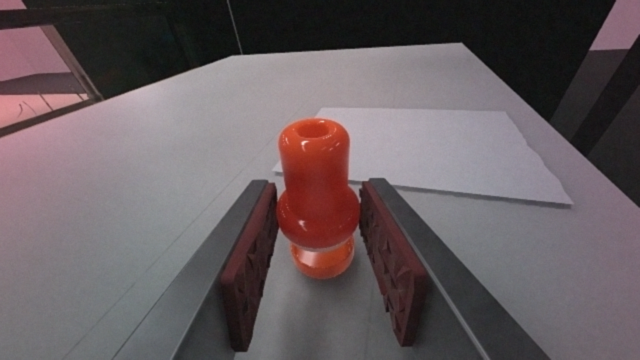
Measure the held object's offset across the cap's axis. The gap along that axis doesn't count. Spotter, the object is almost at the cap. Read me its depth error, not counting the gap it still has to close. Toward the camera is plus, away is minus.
+6 mm

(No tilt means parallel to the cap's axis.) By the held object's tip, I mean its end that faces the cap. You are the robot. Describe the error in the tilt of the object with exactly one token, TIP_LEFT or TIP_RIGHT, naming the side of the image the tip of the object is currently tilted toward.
TIP_LEFT

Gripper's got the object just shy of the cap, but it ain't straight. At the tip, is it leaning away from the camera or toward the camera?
Away

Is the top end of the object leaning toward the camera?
Yes

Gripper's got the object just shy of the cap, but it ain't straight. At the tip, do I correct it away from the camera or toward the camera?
Toward
